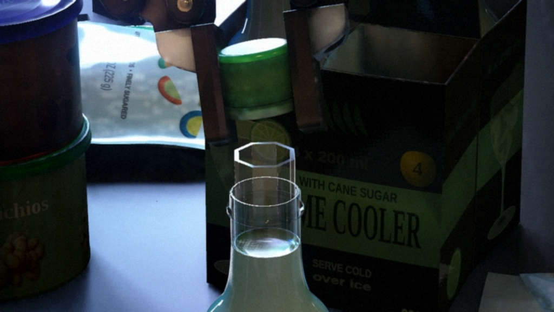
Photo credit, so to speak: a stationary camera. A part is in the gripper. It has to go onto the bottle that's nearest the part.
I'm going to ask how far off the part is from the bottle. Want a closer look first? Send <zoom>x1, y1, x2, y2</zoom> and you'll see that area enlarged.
<zoom>160, 20, 350, 210</zoom>
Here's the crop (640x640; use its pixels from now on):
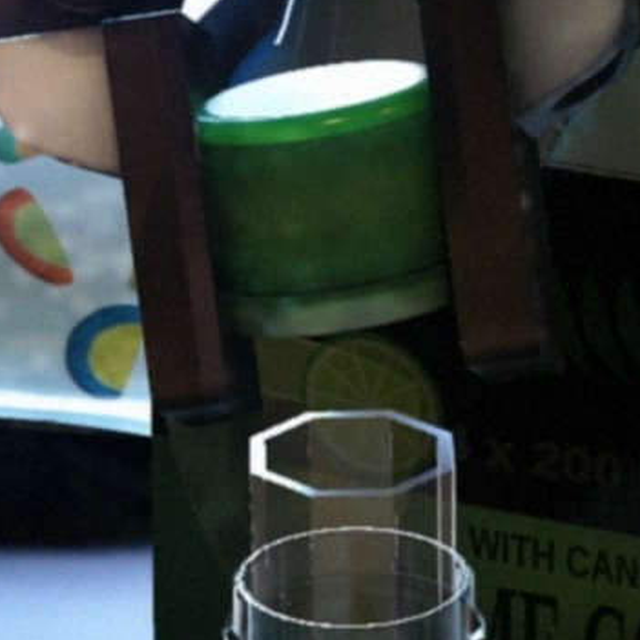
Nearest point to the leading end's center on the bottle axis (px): (349, 301)
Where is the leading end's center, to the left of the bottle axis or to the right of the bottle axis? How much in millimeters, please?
Right, 0.2 mm
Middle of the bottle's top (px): (351, 453)
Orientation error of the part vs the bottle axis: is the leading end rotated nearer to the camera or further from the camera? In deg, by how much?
Nearer, 10 degrees
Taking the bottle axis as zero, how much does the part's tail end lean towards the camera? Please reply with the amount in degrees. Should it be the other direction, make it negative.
-10
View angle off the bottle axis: 65 degrees
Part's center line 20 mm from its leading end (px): (315, 95)
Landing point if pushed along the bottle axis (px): (353, 452)
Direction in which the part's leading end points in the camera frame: [0.16, 0.96, 0.24]
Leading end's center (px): (350, 300)
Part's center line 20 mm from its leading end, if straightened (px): (347, 104)
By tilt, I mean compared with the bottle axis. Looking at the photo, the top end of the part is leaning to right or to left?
left
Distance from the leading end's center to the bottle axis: 0.2 mm
